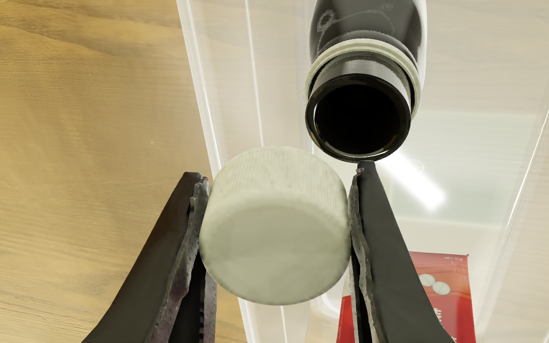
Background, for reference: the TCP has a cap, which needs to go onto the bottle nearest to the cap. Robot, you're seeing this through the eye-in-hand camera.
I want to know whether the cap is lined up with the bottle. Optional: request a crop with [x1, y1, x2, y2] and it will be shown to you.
[160, 3, 500, 343]
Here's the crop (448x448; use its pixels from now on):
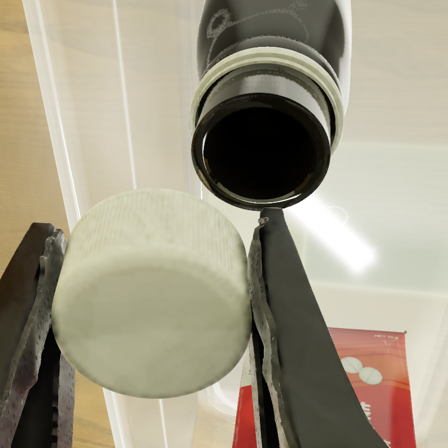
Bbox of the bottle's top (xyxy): [190, 93, 331, 213]
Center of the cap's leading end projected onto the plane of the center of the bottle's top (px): (180, 192)
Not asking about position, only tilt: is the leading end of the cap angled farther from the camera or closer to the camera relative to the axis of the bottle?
Farther
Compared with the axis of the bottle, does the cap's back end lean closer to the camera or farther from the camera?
Closer
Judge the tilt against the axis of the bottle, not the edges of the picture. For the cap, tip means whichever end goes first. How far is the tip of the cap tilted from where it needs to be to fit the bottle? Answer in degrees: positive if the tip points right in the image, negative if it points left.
-9.1°
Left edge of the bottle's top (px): (190, 141)
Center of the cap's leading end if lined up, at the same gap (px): (245, 232)
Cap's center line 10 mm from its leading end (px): (152, 306)
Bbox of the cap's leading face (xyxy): [65, 187, 246, 333]
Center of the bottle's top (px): (258, 157)
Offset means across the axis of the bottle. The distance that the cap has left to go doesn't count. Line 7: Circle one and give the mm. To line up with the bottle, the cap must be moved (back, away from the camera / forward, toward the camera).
Forward, toward the camera, 11.5 mm
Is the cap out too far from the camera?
Yes
